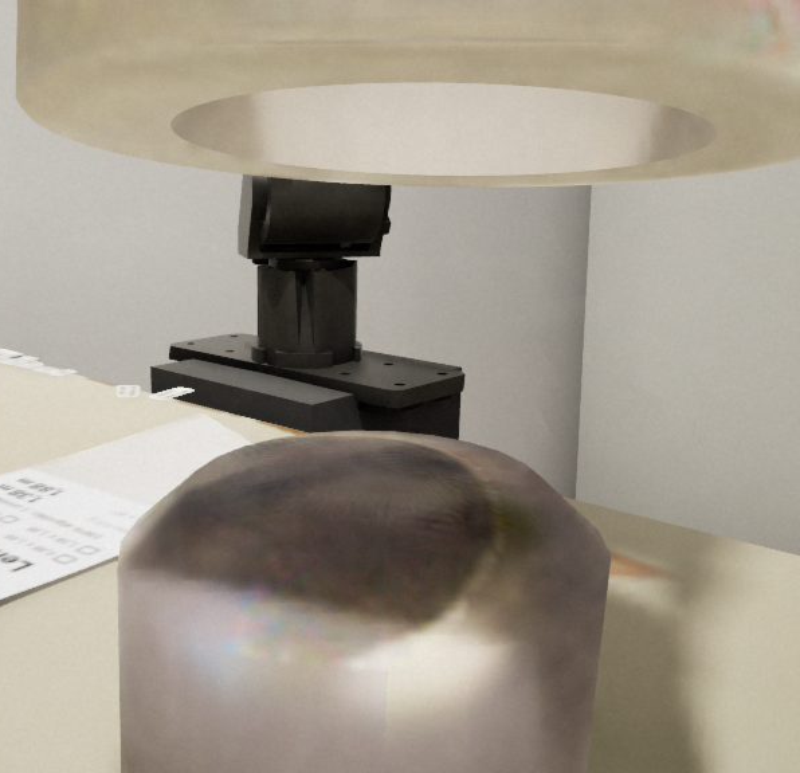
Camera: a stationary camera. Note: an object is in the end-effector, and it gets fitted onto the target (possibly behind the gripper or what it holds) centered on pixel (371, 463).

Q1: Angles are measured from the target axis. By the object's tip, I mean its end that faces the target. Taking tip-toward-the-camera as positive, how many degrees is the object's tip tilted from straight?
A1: 7 degrees
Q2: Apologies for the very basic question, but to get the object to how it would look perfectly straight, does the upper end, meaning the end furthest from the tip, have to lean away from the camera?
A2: No
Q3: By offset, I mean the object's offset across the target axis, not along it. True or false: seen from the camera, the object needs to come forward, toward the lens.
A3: True
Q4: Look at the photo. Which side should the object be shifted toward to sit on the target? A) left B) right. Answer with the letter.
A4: A
